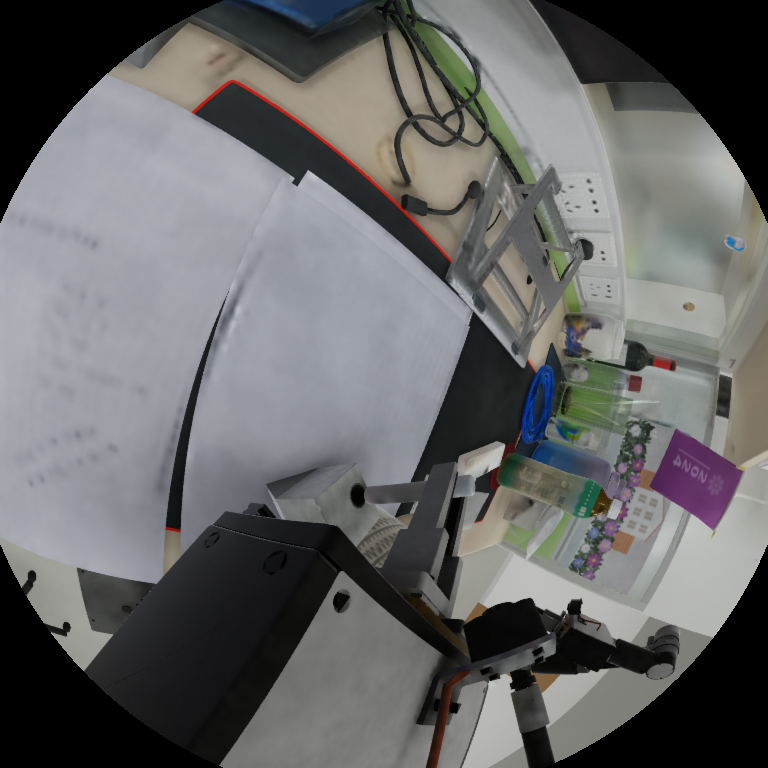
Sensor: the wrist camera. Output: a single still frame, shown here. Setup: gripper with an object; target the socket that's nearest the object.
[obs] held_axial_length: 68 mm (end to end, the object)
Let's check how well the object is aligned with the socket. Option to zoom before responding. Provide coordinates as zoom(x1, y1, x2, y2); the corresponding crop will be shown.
zoom(330, 450, 430, 550)
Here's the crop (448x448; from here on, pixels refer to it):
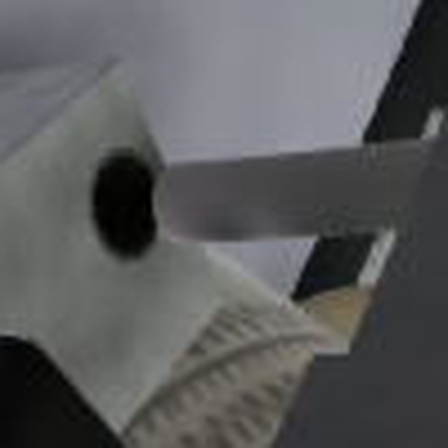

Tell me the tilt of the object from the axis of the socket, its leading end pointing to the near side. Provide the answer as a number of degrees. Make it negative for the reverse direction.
+1

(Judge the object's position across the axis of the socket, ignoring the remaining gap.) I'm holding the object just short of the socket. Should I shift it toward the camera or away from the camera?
I should shift it toward the camera.

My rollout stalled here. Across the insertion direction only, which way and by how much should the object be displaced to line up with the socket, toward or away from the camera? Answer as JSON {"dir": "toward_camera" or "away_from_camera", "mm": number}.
{"dir": "toward_camera", "mm": 3.8}

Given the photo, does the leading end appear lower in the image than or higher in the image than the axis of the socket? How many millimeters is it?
lower, 0.3 mm

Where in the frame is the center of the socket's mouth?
(127, 205)

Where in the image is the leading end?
(172, 204)

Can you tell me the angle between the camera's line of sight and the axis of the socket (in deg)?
51 deg

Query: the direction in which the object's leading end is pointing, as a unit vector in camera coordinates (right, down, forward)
[-0.84, 0.26, 0.47]

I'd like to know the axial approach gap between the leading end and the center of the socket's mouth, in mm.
5.3 mm

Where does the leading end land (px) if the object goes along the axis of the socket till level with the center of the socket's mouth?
(143, 206)

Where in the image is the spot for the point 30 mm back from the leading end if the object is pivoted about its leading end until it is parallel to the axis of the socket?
(358, 187)
